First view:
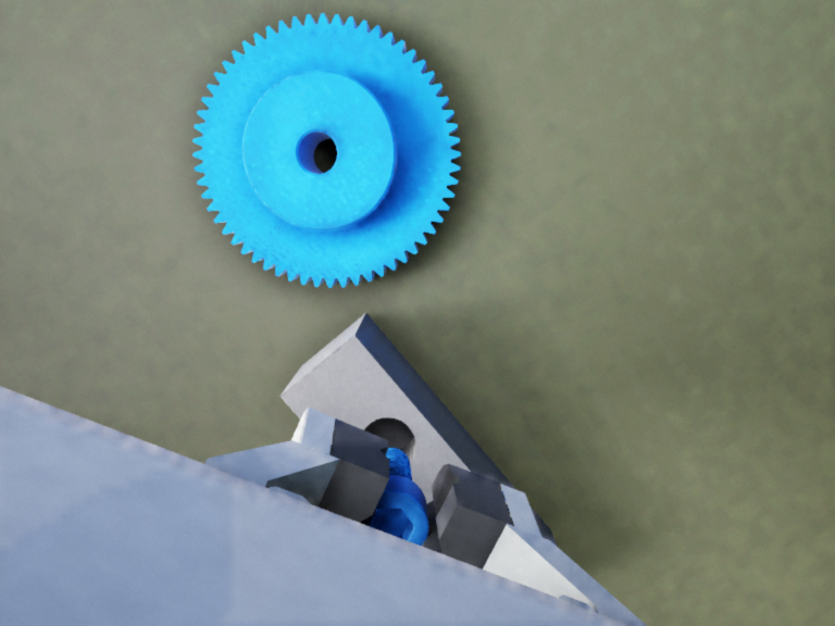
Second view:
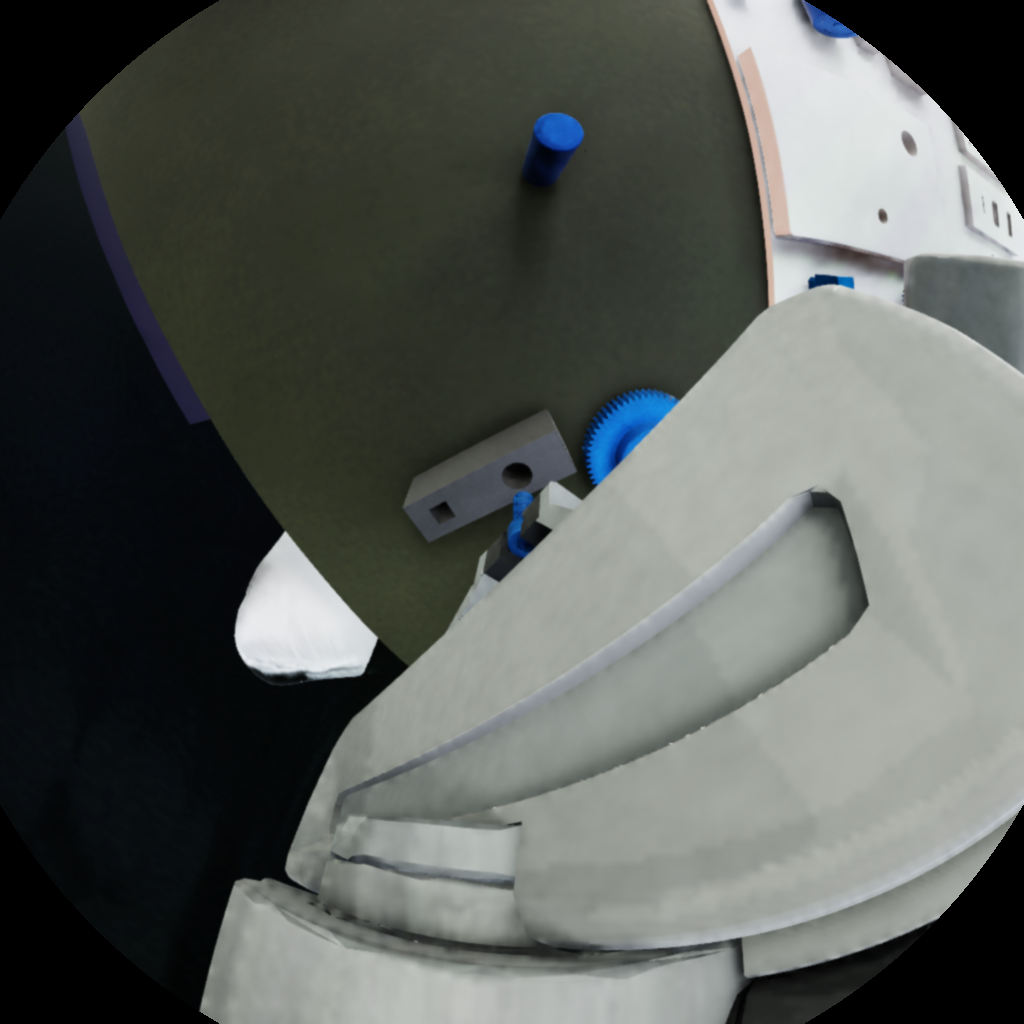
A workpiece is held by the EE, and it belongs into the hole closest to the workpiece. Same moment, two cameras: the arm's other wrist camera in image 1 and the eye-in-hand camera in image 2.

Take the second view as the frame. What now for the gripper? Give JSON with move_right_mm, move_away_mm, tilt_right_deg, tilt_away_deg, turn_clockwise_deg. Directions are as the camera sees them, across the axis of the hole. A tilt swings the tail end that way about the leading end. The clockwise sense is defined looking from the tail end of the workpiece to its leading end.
{"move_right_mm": -1.3, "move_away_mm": -1.9, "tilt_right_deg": 2, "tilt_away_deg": -3, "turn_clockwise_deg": 0}
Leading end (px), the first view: [390, 465]
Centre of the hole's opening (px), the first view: [387, 446]
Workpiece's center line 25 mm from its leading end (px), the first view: [391, 520]
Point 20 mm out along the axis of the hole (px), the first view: [382, 479]
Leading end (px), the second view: [523, 499]
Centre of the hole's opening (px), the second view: [517, 476]
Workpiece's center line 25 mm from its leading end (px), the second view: [526, 539]
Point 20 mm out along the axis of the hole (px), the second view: [520, 499]
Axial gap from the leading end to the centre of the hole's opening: 17 mm
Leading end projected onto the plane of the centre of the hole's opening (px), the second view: [520, 479]
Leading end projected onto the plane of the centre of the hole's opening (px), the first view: [394, 438]
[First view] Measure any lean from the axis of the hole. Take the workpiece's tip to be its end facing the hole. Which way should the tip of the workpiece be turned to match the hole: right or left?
Right
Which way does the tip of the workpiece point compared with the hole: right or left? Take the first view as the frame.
Left
